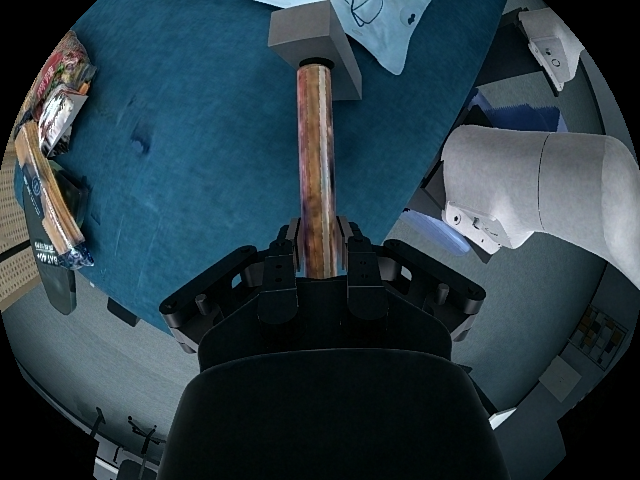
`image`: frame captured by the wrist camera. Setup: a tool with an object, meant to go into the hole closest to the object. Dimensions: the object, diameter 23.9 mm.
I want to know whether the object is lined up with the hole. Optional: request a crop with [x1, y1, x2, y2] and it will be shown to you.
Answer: [260, 30, 400, 170]
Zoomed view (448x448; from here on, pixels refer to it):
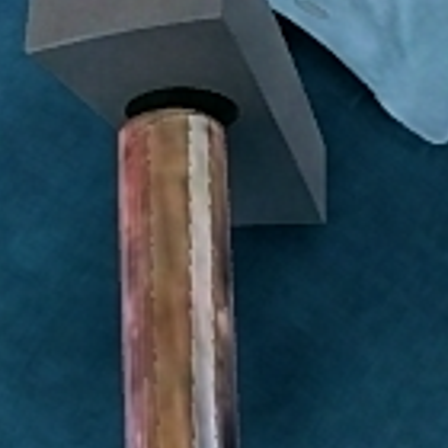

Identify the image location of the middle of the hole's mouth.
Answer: [182, 112]

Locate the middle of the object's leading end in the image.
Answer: [171, 129]

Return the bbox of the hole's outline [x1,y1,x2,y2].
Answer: [125, 87, 239, 134]

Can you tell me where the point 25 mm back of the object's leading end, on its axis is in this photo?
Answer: [174, 222]

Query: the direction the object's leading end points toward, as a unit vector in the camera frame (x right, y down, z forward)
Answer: [-0.04, -0.97, -0.22]

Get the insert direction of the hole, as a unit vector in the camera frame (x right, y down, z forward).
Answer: [0.02, -0.95, -0.30]

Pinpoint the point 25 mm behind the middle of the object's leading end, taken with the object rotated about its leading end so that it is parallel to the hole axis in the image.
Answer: [168, 225]

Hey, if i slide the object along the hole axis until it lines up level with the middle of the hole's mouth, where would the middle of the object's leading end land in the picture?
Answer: [171, 112]

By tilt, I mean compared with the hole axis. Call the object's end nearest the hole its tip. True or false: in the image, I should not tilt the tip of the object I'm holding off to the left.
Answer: True

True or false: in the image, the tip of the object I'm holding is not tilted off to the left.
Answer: False
